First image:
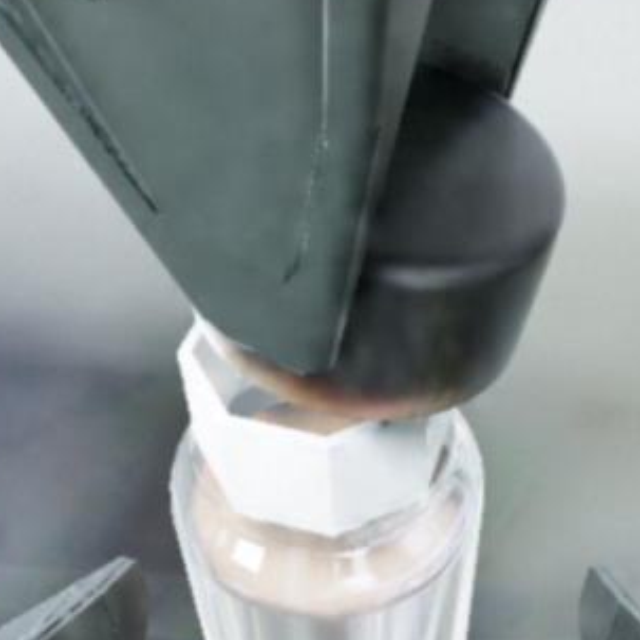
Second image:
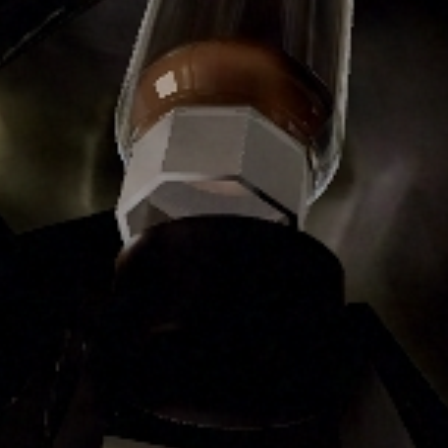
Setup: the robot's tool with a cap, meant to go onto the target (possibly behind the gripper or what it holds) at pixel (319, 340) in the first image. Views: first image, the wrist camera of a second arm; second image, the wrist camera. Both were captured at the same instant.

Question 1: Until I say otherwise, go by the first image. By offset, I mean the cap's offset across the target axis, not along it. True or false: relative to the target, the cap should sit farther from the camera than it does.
False

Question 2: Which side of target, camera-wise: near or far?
Far.

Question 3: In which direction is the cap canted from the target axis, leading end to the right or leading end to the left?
left
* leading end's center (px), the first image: [356, 295]
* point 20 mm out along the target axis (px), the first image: [310, 191]
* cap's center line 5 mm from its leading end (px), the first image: [364, 260]
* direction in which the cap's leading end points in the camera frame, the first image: [-0.15, 0.64, 0.75]
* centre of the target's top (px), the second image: [209, 240]
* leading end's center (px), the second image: [229, 276]
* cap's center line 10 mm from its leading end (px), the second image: [225, 332]
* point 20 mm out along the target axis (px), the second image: [191, 342]
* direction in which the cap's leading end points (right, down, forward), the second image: [0.10, -0.86, 0.51]
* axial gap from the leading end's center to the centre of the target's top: 4.5 mm
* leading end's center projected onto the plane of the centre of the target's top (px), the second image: [232, 255]
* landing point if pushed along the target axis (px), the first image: [357, 325]

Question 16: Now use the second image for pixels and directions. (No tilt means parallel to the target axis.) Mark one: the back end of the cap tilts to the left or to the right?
right

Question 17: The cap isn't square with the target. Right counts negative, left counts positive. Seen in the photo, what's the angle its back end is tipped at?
-4°
